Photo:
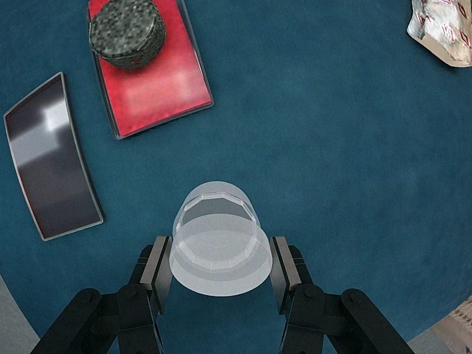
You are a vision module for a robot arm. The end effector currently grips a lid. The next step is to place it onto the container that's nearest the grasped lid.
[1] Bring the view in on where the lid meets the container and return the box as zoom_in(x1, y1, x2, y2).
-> zoom_in(100, 154, 300, 354)
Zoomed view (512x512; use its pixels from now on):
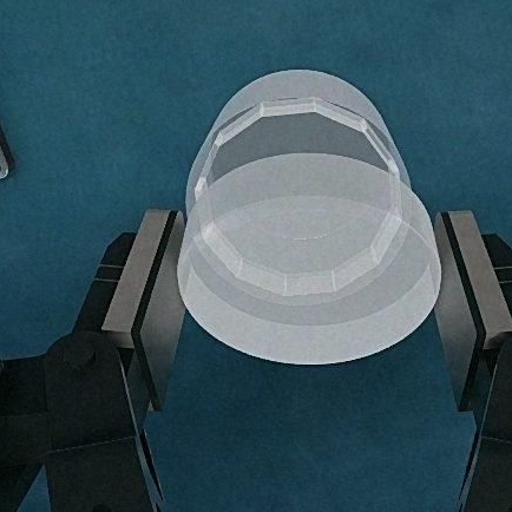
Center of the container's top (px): (298, 206)
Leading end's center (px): (309, 251)
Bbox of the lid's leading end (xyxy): [185, 153, 433, 325]
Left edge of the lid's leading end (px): (185, 248)
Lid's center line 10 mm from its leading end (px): (309, 286)
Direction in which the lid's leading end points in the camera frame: [-0.05, -0.47, 0.88]
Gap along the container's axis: 8.9 mm
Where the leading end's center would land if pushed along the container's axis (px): (308, 234)

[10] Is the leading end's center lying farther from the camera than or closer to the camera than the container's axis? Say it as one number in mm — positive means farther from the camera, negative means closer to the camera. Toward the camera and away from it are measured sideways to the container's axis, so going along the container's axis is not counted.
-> 7.0

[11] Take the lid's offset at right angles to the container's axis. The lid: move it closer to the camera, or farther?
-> Closer

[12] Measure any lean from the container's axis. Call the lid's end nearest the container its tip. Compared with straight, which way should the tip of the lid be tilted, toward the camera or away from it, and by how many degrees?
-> Away from the camera, 19°

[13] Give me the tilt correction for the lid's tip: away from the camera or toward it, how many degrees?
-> Away from the camera, 19°

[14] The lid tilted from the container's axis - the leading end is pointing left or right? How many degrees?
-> Right, 1°
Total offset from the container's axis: 7.4 mm
